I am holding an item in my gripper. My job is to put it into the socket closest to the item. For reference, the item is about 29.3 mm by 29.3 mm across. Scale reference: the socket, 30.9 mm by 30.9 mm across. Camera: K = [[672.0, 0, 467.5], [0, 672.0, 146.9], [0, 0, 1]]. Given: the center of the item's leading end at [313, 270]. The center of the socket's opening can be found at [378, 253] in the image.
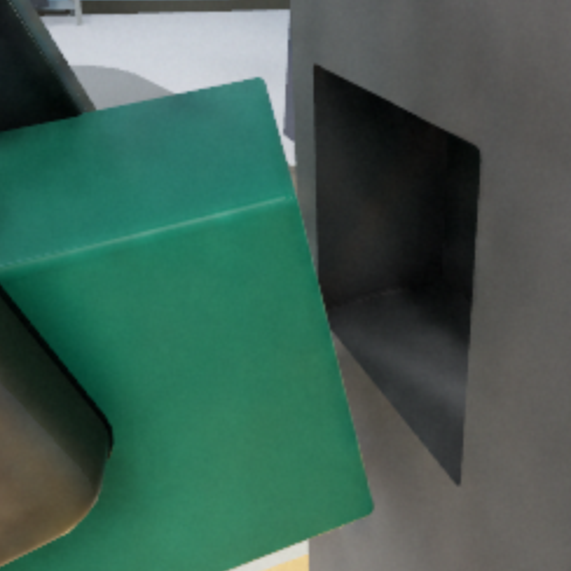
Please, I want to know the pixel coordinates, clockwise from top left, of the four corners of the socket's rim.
[312, 62], [481, 148], [460, 490], [318, 314]
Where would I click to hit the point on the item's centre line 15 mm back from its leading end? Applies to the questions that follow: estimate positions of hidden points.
[136, 321]
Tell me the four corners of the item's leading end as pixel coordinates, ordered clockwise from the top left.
[263, 74], [296, 194], [377, 517], [323, 310]
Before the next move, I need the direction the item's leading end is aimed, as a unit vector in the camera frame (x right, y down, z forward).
[0.93, -0.24, 0.26]
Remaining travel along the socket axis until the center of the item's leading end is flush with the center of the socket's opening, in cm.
0.7 cm
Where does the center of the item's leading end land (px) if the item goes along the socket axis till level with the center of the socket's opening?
[380, 253]
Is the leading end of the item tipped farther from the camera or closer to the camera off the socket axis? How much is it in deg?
18.3° closer
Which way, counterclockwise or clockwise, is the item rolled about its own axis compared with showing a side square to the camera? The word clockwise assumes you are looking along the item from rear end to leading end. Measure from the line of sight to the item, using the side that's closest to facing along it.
Clockwise
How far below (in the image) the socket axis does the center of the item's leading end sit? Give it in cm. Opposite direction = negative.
0.0
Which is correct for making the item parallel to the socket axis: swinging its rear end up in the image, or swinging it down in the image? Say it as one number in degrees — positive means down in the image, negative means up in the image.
-1.8
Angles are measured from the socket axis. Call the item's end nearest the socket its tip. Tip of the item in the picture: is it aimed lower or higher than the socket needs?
higher
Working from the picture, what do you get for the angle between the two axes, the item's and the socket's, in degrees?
18.4
